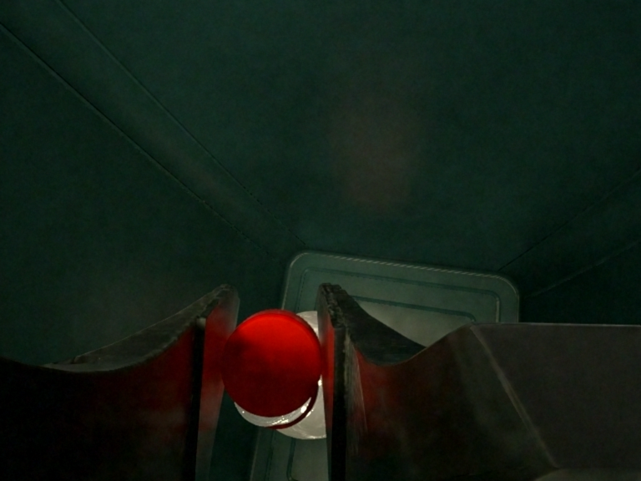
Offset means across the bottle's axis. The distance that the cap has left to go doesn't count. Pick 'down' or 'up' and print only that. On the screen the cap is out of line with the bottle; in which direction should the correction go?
down
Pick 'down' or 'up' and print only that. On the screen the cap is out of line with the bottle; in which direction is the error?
up
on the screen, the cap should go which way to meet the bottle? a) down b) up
a
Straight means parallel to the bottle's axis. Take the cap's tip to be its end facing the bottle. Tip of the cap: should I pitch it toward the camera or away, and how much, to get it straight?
Toward, 12°
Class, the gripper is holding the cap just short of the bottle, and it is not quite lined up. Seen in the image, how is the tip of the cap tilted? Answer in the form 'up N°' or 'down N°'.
up 12°
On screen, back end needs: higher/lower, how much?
Higher, 12°
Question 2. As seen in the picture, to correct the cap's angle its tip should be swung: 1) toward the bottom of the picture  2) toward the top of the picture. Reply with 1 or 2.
1
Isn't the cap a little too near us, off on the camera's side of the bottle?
Yes
